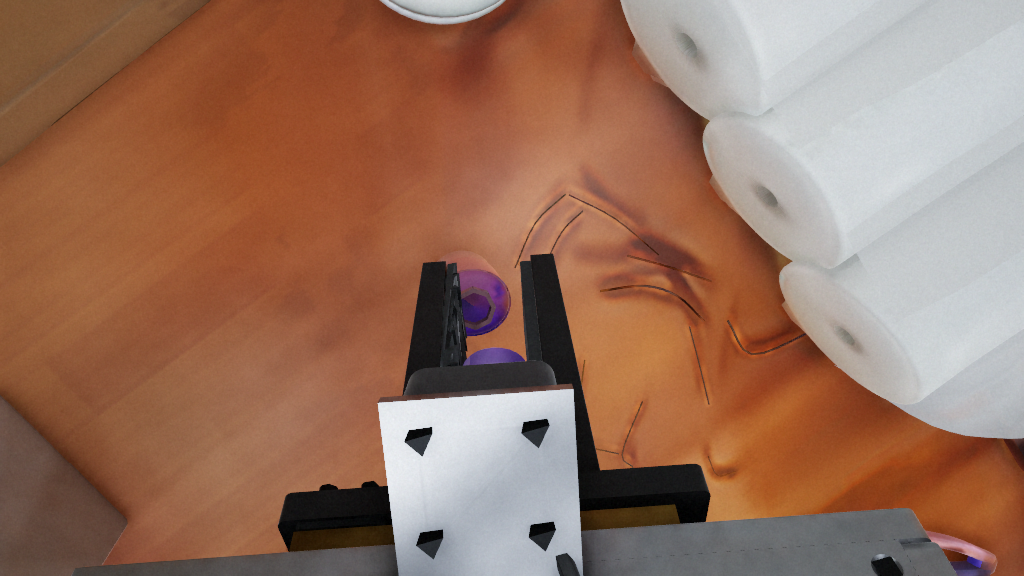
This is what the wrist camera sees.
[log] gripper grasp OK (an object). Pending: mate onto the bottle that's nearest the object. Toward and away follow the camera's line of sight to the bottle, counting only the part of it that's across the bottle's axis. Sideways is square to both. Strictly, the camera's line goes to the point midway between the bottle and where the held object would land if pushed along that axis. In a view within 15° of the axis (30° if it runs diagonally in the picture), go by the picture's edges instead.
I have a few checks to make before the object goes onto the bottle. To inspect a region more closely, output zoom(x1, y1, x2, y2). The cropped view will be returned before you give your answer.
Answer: zoom(390, 270, 550, 430)
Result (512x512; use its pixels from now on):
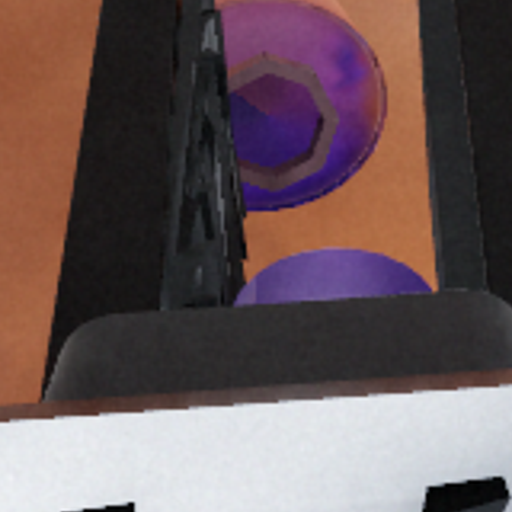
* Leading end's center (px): [335, 313]
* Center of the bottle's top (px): [271, 125]
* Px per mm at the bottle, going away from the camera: 9.7
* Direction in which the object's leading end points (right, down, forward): [-0.04, -0.59, 0.80]
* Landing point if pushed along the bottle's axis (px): [292, 201]
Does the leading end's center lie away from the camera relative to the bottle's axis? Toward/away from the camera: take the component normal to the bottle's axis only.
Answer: Yes
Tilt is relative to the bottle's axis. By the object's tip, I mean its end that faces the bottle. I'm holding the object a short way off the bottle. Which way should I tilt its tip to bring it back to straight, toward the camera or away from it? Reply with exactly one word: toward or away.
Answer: away
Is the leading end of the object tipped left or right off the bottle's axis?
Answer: Right
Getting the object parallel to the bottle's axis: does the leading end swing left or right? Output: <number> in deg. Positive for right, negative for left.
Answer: -13
